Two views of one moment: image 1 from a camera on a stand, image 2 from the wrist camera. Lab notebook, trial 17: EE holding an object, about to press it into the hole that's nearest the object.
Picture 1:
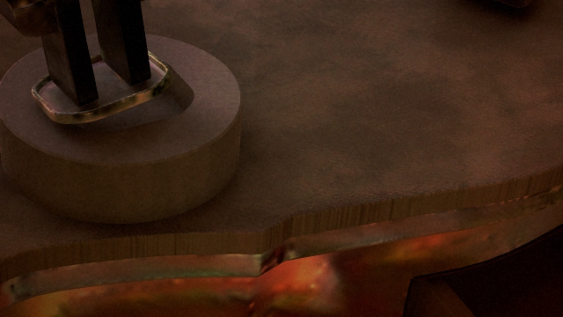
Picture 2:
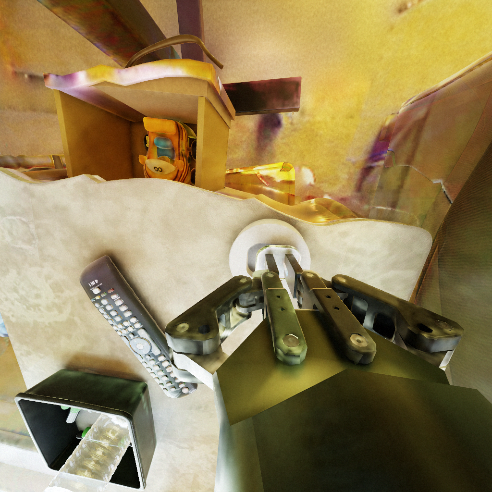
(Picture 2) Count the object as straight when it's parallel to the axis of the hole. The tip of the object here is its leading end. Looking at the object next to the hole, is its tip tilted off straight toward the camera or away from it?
Its tip is tilted off toward the camera.
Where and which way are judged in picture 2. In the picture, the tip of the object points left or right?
left
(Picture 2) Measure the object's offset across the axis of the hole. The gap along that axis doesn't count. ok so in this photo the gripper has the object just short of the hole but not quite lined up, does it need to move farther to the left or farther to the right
farther to the left
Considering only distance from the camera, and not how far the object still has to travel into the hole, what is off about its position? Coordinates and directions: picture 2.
It is too close to the camera
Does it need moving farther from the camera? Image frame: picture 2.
Yes.
